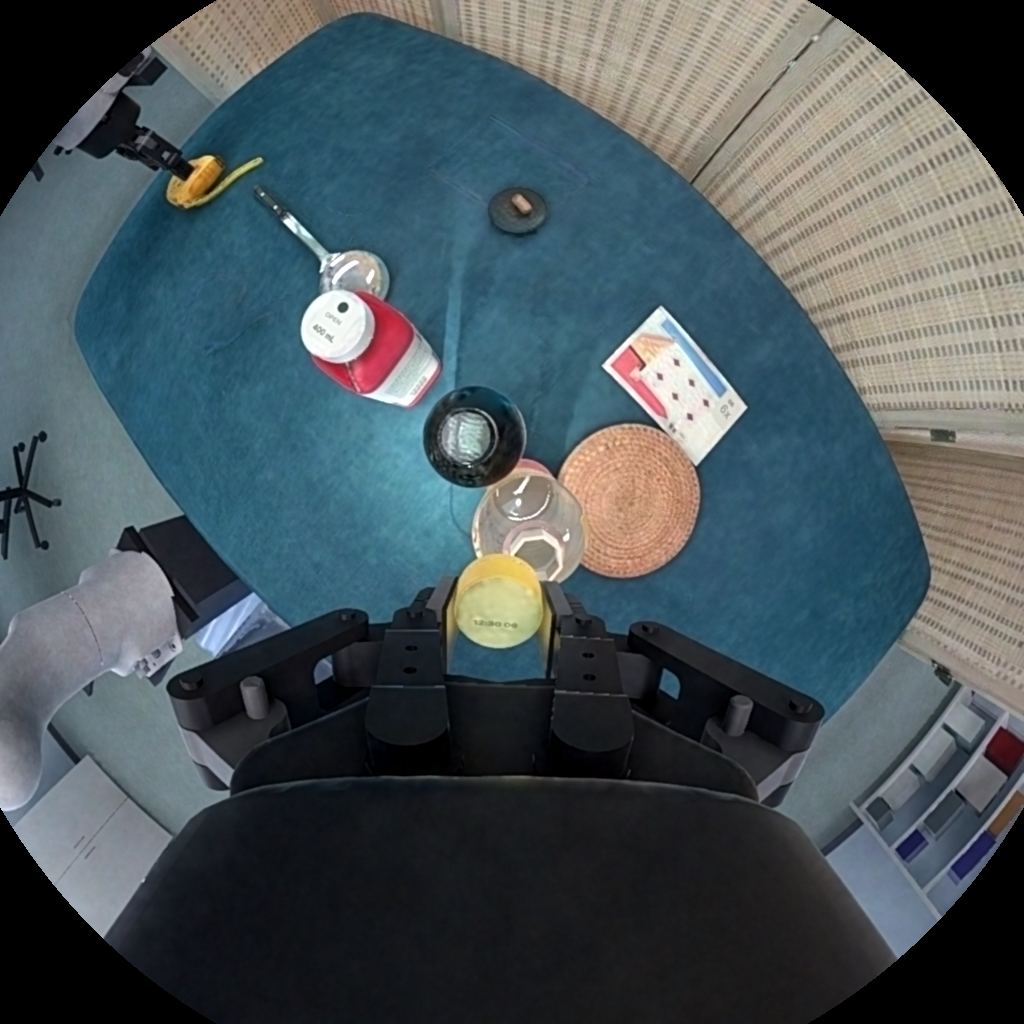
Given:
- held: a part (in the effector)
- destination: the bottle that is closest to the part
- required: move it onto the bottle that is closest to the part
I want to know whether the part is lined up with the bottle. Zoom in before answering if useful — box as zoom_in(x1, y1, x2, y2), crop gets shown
zoom_in(380, 480, 590, 690)
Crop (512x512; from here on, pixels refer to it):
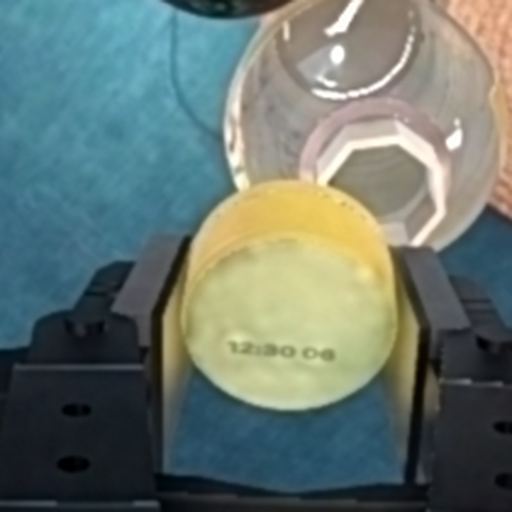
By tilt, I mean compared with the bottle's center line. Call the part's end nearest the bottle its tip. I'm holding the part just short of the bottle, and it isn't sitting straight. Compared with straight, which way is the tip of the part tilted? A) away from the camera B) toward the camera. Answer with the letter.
B
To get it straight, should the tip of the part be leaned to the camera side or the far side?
Lean it 10° to the far side.
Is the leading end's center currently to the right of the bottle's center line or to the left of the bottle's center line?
Left
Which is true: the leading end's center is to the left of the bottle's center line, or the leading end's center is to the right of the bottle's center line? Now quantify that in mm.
16.2 mm left
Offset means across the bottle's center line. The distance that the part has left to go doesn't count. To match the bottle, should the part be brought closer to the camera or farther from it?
Farther
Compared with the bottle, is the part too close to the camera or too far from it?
Too close
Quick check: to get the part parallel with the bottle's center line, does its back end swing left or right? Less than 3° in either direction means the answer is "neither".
neither
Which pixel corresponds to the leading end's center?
(291, 266)
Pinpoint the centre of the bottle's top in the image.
(381, 198)
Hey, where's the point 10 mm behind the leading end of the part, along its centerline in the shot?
(290, 302)
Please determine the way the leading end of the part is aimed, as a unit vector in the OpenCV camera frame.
[-0.01, -0.36, 0.93]
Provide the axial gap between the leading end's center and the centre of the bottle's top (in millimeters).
36.4
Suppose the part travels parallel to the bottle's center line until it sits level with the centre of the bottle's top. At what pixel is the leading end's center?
(294, 194)
